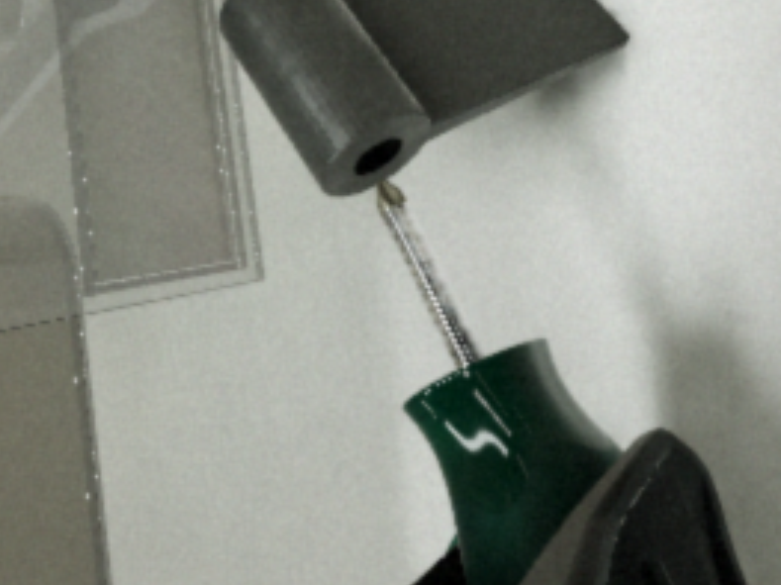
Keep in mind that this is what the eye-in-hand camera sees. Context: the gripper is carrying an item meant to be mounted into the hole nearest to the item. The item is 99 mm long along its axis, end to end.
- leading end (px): (380, 182)
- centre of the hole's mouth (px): (378, 156)
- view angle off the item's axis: 70 degrees
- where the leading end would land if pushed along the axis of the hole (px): (375, 173)

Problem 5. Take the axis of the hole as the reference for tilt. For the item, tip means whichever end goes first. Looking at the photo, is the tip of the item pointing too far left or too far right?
It's pointing too far right.

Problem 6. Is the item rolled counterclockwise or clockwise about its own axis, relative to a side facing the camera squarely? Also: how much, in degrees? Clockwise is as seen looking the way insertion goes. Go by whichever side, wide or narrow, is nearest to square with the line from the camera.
Can't tell exactly from this view: somewhere between 27 degrees clockwise and 17 degrees counterclockwise. A closer look or another angle would help.

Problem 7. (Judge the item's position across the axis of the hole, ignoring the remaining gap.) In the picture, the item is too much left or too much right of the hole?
Too much left

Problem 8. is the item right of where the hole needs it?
no

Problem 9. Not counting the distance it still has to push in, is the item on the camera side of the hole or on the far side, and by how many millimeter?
On the far side, 6.0 mm.

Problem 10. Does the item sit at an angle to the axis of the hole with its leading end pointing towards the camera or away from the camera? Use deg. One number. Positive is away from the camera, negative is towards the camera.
-2
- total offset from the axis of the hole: 6.4 mm
